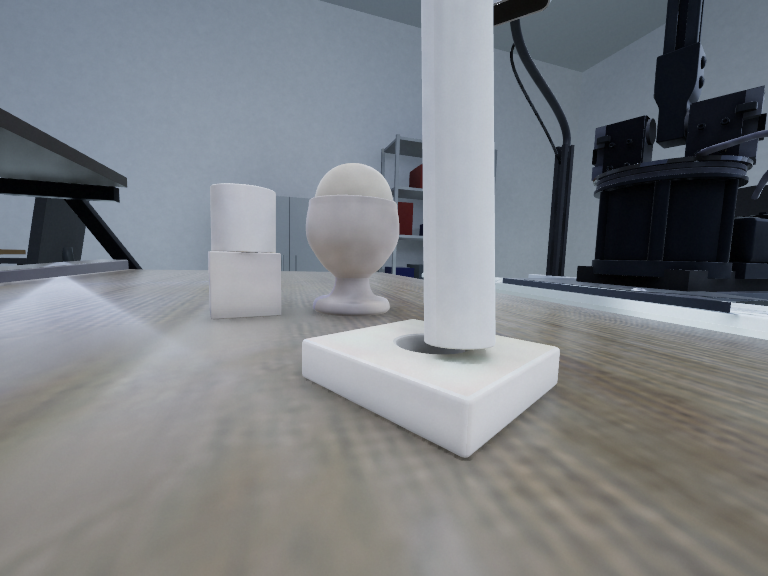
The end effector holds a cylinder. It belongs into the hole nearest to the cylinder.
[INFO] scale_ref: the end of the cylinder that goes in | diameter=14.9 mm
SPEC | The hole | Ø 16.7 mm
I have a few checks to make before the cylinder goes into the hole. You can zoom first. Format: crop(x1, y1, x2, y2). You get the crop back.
crop(260, 80, 660, 480)
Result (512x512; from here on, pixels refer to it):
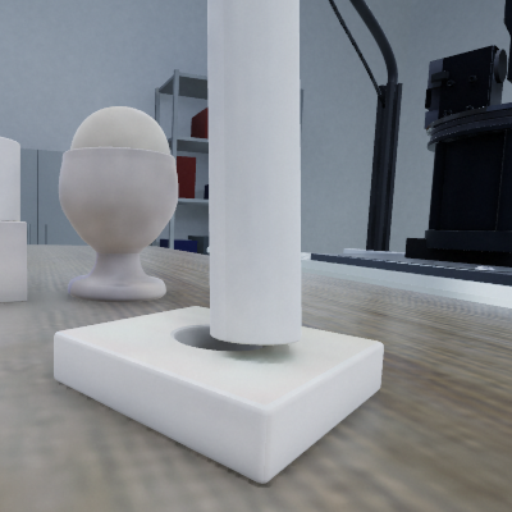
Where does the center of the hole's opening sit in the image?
[220, 336]
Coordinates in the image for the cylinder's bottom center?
[254, 336]
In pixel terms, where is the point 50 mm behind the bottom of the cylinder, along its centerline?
[257, 35]
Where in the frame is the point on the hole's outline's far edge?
[222, 325]
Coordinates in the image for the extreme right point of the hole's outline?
[267, 340]
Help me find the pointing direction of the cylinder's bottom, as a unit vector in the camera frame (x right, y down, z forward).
[0.00, 1.00, 0.02]
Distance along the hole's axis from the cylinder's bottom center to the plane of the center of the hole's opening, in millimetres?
2.3 mm
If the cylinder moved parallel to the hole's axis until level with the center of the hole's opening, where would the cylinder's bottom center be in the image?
[253, 349]
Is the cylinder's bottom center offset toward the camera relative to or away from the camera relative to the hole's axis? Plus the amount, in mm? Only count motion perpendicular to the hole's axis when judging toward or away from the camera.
Toward, 7.2 mm
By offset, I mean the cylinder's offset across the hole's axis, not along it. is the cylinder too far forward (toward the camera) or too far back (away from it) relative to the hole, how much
too far forward, 7.2 mm
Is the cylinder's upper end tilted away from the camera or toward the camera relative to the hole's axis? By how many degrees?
Away, 4°
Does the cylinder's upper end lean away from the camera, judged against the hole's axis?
Yes
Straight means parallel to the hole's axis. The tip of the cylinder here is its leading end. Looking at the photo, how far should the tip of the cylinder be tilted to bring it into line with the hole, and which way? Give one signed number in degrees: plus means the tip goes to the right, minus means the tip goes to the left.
-2°
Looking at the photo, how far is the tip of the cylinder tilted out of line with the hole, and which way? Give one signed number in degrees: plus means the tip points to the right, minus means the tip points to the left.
2°
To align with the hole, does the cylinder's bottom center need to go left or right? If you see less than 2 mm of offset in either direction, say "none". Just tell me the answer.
Left
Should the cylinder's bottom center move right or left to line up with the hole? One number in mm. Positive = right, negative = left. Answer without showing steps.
-6.0
